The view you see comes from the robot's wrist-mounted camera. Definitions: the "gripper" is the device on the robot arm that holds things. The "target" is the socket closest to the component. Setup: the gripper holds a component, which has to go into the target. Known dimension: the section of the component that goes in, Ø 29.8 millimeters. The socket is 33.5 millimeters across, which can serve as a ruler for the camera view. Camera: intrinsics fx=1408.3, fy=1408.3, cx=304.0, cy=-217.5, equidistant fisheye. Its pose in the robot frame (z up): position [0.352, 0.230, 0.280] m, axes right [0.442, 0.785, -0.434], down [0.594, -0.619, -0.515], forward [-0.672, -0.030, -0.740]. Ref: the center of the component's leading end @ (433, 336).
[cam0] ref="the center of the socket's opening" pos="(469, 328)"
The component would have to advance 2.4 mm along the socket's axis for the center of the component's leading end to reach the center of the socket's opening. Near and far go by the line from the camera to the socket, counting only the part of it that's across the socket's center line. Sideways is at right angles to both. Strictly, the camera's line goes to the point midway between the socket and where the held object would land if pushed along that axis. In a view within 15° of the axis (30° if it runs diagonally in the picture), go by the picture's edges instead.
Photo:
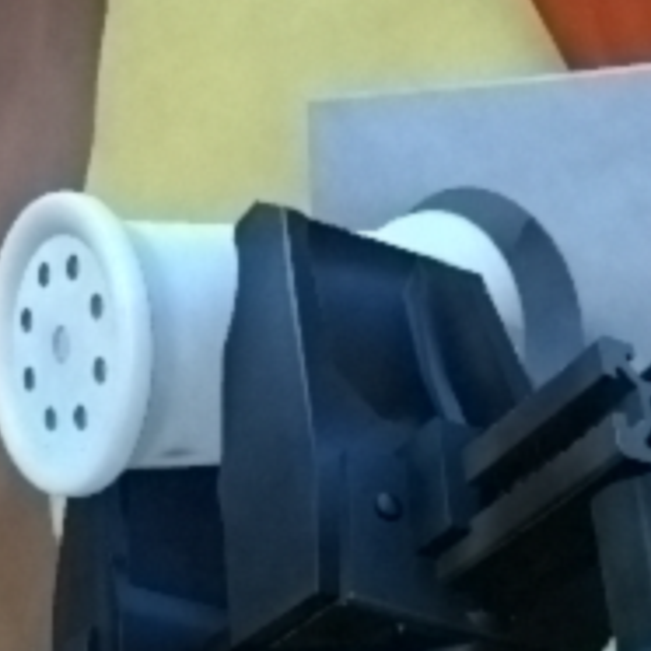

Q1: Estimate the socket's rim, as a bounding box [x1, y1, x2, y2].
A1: [370, 186, 583, 467]
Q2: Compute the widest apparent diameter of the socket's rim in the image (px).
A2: 282 px
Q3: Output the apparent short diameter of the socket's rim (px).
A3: 209 px
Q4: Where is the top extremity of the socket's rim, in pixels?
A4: (445, 189)
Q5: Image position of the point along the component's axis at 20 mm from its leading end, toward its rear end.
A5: (295, 342)
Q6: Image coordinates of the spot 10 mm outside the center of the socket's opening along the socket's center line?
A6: (407, 339)
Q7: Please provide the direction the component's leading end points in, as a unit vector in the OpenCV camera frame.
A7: [0.79, 0.21, 0.57]
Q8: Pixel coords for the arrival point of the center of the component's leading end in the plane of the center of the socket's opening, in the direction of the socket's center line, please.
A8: (447, 334)
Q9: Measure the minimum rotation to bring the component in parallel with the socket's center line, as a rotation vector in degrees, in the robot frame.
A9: [1, 5, 3]
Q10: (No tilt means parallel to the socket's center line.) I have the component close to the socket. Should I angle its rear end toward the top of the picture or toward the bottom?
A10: Bottom
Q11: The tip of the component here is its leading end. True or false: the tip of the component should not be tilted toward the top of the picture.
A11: False
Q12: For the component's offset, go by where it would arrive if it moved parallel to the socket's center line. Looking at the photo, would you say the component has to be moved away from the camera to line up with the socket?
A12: No
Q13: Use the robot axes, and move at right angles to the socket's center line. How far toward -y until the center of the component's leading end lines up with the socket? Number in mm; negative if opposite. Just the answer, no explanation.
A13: -3
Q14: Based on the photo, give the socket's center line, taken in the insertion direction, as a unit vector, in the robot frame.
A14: [0.00, 0.49, -0.87]
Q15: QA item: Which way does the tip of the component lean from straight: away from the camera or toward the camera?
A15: The tip leans 2° toward the camera.
